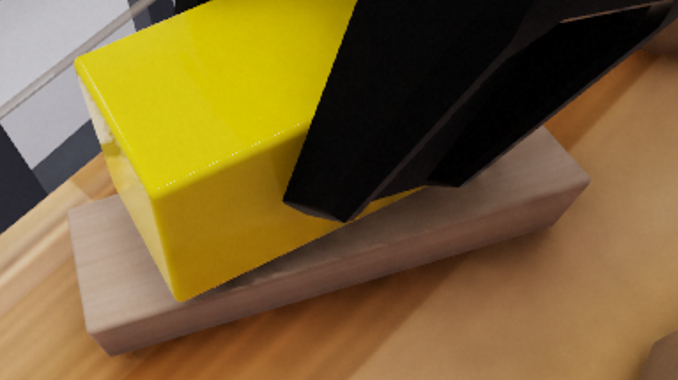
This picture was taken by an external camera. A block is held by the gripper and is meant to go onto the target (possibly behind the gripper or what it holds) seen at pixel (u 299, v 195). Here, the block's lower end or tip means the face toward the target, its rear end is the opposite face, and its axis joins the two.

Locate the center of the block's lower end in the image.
[293, 170]
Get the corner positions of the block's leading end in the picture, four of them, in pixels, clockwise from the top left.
[112, 183], [386, 61], [496, 155], [178, 306]
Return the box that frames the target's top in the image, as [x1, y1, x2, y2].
[63, 66, 599, 335]
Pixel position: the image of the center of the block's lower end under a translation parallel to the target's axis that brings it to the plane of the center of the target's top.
[293, 180]
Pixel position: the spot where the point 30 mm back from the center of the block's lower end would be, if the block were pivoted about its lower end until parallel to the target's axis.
[298, 36]
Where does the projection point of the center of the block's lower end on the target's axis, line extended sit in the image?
[299, 186]
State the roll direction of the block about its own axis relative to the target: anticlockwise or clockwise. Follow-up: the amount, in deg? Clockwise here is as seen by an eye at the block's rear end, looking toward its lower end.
Anticlockwise, 11°
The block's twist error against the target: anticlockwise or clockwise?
The twist error is anticlockwise.
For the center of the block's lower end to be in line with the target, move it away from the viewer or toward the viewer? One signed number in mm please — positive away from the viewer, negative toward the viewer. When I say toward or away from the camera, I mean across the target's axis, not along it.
-4
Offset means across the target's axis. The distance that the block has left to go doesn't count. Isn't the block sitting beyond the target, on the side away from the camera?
Yes
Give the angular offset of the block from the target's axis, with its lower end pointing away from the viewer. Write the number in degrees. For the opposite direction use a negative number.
-3
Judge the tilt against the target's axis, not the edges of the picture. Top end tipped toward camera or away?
away
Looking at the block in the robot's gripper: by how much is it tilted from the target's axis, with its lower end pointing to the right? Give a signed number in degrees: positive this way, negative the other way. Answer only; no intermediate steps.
-3
